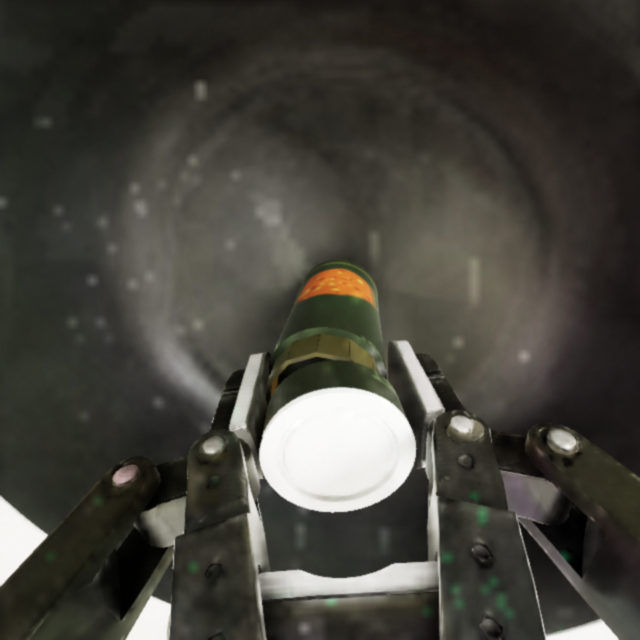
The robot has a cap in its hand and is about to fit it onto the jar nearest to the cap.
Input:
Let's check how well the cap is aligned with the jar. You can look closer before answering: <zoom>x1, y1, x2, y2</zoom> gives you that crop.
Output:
<zoom>200, 280, 440, 520</zoom>
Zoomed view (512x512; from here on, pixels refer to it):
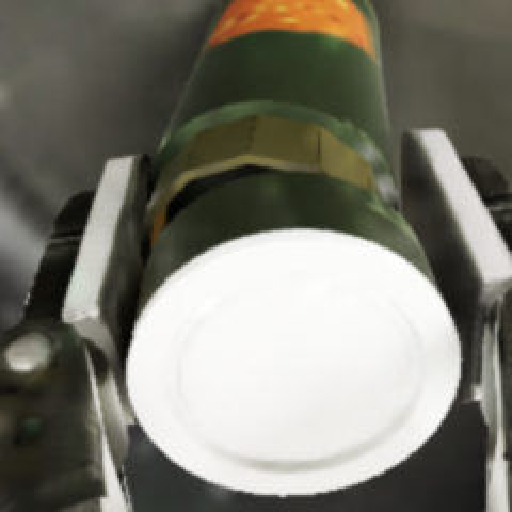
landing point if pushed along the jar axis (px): (288, 277)
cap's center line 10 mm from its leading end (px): (291, 351)
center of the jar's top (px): (263, 263)
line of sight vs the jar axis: 41°
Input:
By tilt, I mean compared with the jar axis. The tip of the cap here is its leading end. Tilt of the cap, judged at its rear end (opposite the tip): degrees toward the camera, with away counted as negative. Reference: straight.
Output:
6°
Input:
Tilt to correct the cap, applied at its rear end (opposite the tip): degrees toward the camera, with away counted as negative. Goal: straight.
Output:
-6°
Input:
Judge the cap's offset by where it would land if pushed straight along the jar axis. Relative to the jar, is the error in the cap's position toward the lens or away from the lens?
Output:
Away from the lens
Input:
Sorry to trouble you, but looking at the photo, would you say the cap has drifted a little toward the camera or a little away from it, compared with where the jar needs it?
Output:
away
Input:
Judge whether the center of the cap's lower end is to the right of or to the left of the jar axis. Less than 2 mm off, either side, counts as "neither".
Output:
right
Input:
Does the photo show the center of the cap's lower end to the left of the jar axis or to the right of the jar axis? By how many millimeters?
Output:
4 mm right
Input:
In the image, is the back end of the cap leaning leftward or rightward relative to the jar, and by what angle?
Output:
Rightward, 8°
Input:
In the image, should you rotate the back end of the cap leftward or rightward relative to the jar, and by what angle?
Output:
Leftward, 8°
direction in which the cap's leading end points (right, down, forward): [-0.03, -0.37, 0.93]
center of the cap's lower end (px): (286, 299)
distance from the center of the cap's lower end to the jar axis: 4 mm
